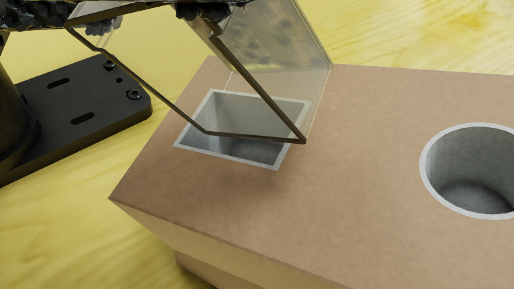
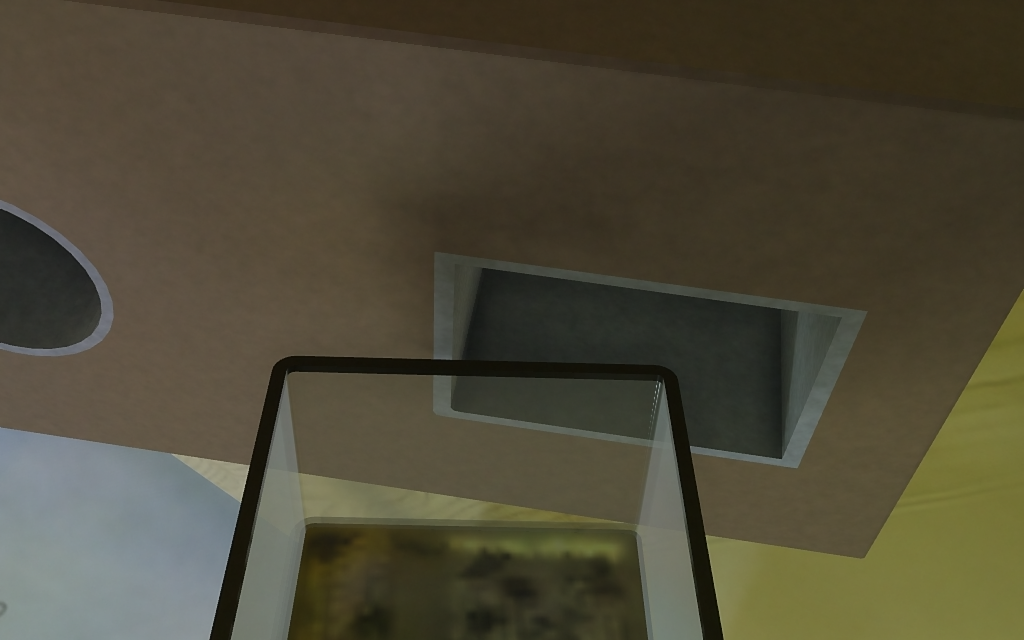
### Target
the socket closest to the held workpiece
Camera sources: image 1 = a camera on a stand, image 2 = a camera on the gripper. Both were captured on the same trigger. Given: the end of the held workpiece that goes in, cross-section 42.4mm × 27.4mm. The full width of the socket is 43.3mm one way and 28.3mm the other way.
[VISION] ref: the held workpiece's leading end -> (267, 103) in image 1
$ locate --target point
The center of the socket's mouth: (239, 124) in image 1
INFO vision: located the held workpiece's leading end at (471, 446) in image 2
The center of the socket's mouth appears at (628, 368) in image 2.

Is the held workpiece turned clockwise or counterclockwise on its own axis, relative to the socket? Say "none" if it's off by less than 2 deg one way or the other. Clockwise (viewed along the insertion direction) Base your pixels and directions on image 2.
none
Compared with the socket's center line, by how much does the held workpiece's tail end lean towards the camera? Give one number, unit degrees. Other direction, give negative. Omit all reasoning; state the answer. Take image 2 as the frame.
10
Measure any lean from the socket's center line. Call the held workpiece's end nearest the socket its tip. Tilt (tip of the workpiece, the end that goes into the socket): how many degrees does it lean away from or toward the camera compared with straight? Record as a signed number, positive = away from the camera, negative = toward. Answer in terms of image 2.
10°
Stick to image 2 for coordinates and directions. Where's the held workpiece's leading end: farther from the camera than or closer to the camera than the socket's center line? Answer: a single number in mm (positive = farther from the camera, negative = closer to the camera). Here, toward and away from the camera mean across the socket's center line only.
1.1
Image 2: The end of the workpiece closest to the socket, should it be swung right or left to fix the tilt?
It should be swung right.
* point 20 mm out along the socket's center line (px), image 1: (219, 87)
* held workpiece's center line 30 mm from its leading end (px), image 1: (213, 44)
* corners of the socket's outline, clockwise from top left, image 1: (212, 91), (305, 103), (274, 166), (178, 143)
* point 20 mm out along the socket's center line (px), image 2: (613, 512)
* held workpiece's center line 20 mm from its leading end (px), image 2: (467, 594)
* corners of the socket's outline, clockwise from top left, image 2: (450, 263), (842, 317), (783, 459), (451, 410)
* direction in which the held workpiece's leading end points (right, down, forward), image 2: [-0.01, -0.65, 0.76]
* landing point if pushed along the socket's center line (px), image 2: (491, 352)
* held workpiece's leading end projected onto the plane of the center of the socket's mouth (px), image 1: (278, 129)
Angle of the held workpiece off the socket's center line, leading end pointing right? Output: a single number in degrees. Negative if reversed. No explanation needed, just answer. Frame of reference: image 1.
13
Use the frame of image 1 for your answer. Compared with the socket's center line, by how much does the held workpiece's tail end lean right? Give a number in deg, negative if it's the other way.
-13
